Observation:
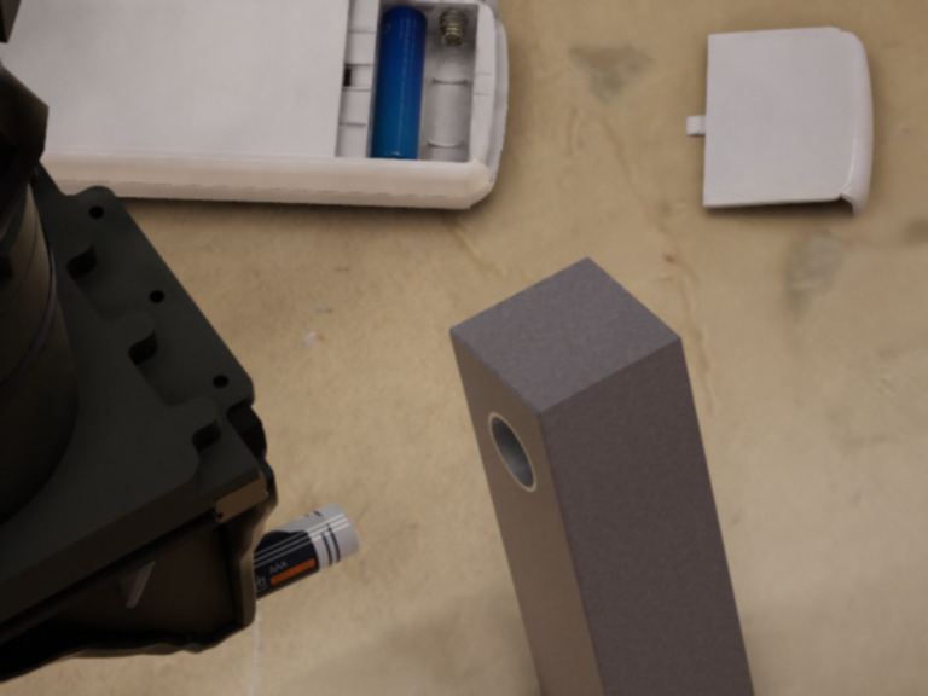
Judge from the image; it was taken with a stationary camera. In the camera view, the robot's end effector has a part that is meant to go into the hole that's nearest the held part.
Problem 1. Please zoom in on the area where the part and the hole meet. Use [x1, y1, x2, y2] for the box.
[160, 236, 620, 696]
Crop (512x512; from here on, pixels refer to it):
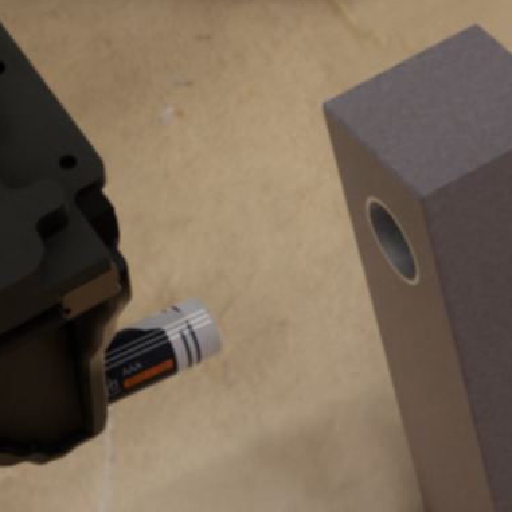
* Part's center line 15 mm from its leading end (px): (128, 361)
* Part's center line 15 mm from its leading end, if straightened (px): (129, 367)
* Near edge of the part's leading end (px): (216, 320)
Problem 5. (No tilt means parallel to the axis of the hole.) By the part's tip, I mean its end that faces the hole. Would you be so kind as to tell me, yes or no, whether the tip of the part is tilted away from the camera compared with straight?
Yes
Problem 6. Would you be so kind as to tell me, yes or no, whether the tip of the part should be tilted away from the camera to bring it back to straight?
No
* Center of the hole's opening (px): (392, 240)
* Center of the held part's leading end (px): (207, 324)
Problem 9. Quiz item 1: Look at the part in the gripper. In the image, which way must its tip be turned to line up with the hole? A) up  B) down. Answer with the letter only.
A
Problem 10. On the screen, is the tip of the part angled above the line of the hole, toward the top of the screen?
No
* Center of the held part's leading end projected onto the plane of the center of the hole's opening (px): (375, 235)
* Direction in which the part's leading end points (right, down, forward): [0.85, -0.38, 0.35]
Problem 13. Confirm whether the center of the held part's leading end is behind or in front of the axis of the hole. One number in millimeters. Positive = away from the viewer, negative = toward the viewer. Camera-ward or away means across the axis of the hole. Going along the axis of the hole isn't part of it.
+7.2
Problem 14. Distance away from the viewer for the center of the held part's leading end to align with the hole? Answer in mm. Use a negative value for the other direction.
-7.2
